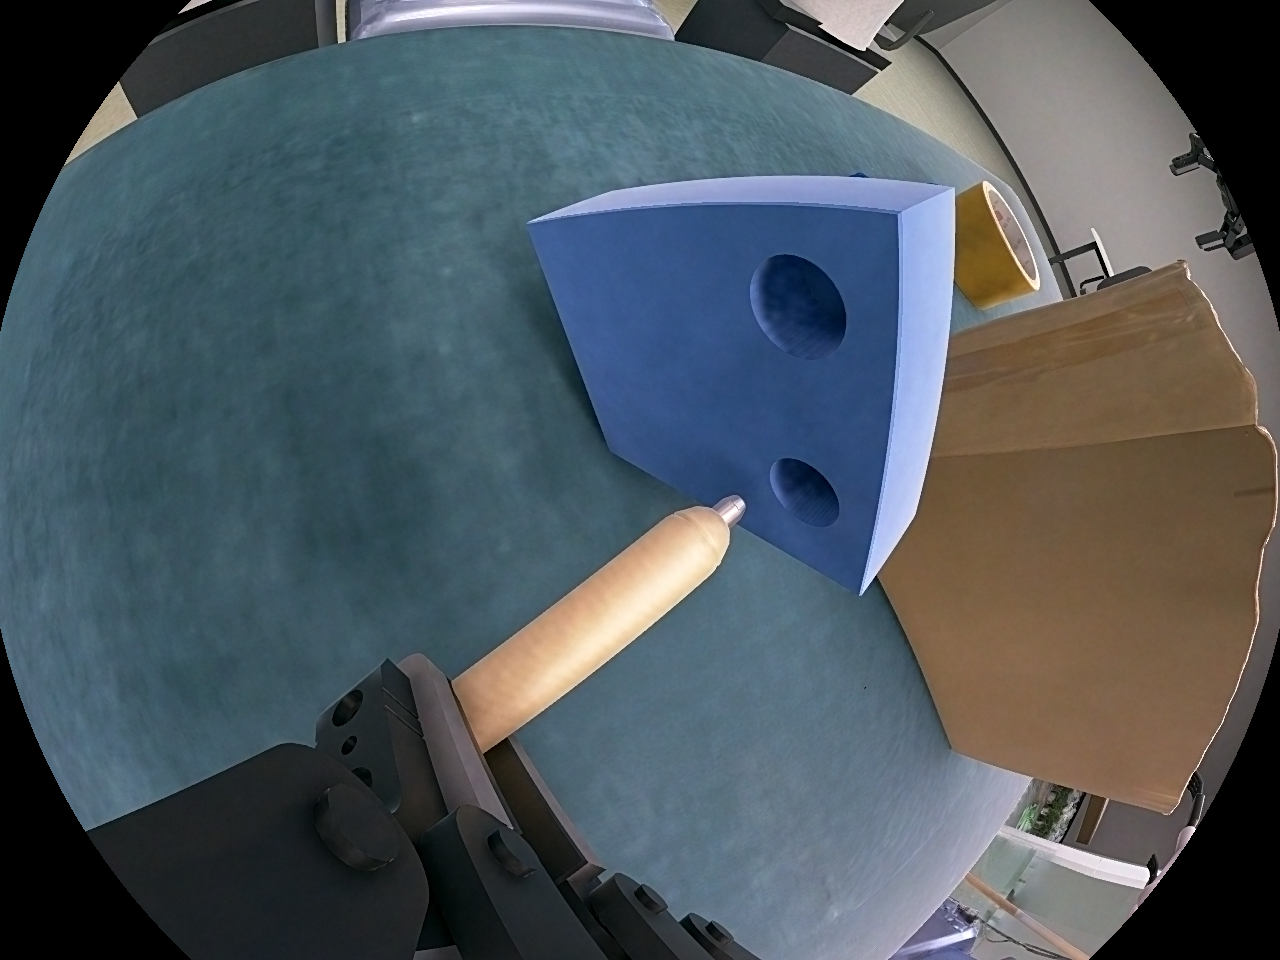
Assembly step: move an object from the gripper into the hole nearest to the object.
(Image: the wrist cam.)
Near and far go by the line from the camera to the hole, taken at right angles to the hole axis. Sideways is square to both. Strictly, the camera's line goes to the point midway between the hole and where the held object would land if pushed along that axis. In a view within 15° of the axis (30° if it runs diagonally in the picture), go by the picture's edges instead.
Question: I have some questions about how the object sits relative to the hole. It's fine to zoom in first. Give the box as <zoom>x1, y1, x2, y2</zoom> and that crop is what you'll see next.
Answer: <zoom>510, 450, 880, 820</zoom>
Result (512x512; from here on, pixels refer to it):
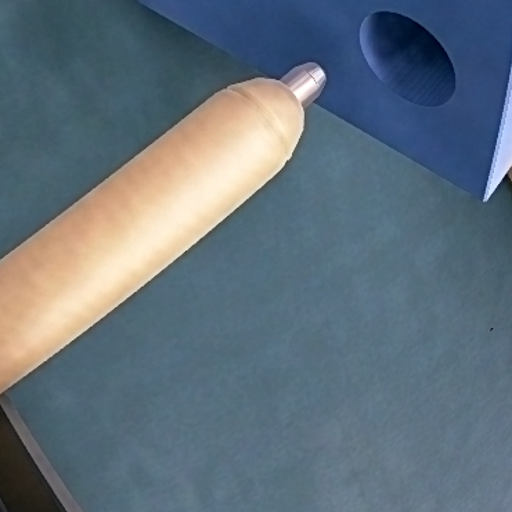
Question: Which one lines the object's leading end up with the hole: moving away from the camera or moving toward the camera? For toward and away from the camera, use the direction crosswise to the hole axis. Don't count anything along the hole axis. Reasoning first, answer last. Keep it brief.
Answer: Leading end at [318, 71], hole at [406, 60]
Gap along the axis ≈ 6.5 mm
Pushed straight in, it lands at [348, 42]
Its miss has a component of 28.5 px away from the camera
Scale that way ≈ 4.18 px/mm
Offset = 28.5 / 4.18 = 6.8 mm
Final answer: toward
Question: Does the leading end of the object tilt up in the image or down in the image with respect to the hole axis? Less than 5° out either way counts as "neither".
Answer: neither
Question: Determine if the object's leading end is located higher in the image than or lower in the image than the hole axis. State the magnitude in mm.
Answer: 7.2 mm higher
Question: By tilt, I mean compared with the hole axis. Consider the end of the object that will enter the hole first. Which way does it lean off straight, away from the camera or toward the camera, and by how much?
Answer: Toward the camera, 3°
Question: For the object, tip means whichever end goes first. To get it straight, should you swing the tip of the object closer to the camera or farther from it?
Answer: farther
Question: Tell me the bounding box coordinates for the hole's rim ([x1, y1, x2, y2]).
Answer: [359, 11, 455, 106]
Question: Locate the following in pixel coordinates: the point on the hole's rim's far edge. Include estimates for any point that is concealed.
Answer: [382, 81]
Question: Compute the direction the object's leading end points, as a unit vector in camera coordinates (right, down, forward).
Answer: [0.76, -0.57, 0.30]
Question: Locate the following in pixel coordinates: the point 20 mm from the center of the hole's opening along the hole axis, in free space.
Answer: [306, 164]
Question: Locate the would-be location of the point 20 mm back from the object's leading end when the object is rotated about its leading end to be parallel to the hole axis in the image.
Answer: [213, 168]
